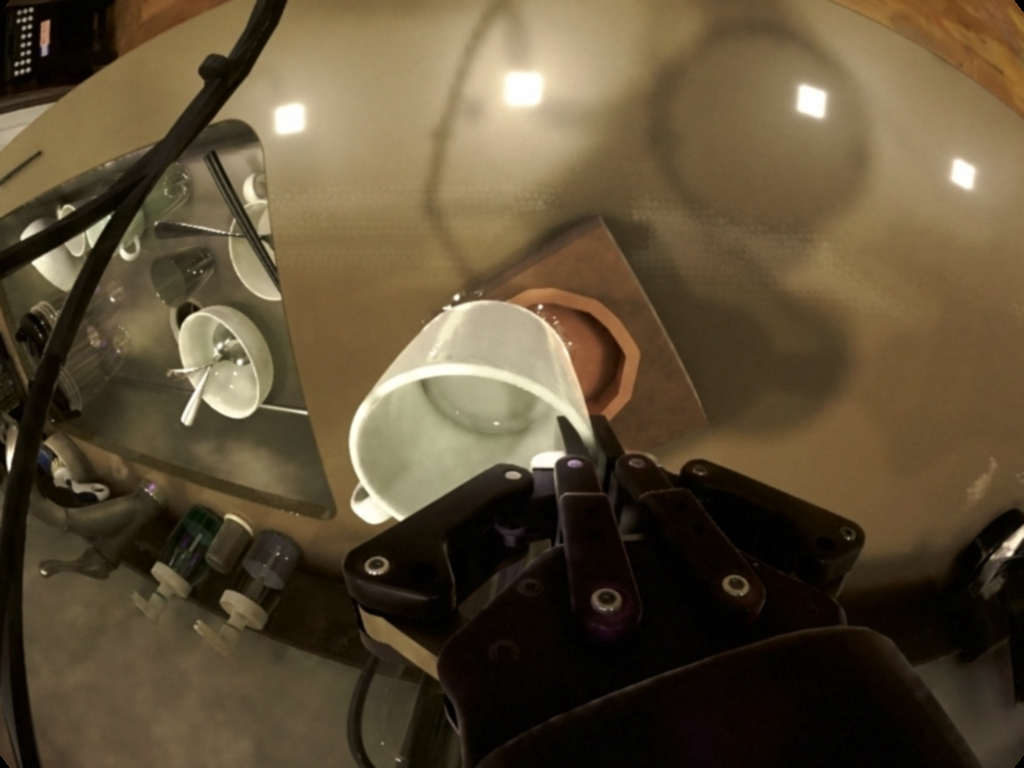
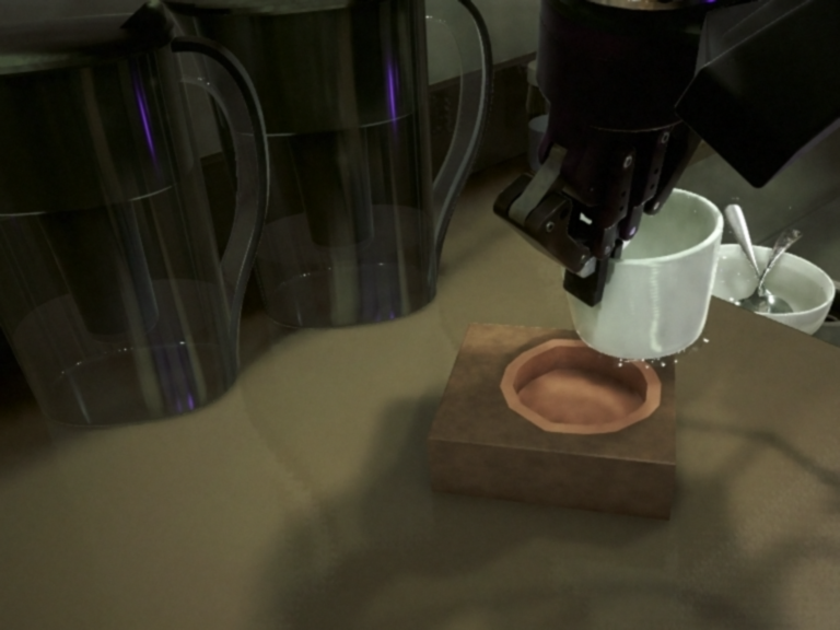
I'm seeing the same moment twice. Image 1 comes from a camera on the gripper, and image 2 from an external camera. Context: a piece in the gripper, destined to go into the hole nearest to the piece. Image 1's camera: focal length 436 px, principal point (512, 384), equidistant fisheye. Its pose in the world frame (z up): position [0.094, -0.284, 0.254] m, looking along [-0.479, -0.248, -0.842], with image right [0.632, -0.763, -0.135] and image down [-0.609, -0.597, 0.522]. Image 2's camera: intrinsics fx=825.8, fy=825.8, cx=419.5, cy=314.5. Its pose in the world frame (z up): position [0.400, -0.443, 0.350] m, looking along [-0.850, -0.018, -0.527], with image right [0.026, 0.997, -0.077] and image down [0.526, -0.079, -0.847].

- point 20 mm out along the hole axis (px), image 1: (550, 390)
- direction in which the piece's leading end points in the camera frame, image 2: [0.15, 0.83, 0.53]
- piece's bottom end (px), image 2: (637, 327)

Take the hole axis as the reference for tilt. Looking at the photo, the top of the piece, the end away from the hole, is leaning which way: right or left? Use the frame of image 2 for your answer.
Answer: left
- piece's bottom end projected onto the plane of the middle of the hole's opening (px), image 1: (504, 336)
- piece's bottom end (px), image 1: (492, 368)
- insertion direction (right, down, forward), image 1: [0.14, -0.52, 0.84]
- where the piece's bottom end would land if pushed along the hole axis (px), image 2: (633, 376)
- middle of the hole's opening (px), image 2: (578, 382)
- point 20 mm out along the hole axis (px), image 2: (579, 356)
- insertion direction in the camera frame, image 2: [0.08, 0.85, 0.53]

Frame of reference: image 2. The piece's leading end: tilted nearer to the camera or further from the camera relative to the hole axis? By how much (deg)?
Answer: further, 2°

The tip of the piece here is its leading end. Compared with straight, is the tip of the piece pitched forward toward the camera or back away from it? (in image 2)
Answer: The tip is pitched back away from the camera.
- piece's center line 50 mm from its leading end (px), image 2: (636, 253)

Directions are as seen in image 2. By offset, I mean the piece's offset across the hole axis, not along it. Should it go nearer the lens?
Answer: Yes

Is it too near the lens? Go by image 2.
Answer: No
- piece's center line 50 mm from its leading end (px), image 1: (479, 437)
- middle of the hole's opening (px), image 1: (553, 371)
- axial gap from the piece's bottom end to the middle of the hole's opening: 35.8 mm
